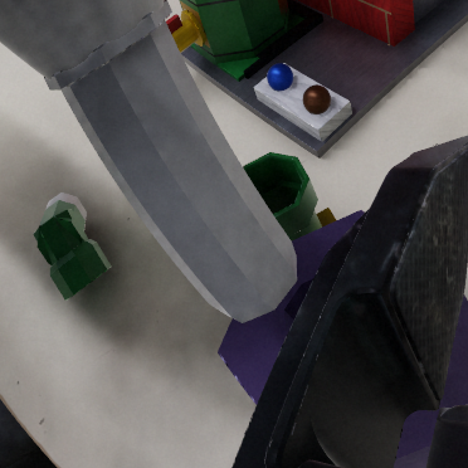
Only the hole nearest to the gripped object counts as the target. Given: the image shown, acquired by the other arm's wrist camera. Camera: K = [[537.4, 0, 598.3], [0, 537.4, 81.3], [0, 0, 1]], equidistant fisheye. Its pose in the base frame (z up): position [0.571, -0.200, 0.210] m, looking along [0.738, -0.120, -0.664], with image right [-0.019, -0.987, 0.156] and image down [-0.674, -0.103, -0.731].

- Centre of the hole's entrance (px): [319, 307]
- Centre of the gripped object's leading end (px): [259, 284]
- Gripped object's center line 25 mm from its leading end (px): [195, 198]
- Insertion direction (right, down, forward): [0.17, 0.81, 0.56]
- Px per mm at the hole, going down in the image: 3.5
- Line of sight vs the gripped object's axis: 57°
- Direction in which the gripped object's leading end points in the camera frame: [0.20, 0.85, 0.49]
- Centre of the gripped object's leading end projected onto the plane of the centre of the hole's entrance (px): [322, 349]
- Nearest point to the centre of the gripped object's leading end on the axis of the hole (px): [263, 241]
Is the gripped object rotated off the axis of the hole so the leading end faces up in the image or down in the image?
Down
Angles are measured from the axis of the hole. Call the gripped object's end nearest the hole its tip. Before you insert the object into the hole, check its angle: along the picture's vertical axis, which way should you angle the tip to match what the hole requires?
Up
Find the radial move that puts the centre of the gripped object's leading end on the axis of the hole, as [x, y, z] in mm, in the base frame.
[12.5, 4.7, -3.4]
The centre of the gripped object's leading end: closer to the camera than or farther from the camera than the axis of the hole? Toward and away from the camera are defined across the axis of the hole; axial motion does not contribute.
Closer
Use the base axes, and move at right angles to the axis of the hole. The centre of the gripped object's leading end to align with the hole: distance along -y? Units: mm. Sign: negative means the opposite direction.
-4.7
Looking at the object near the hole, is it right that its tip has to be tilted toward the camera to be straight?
No
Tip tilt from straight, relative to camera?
4° toward the camera.
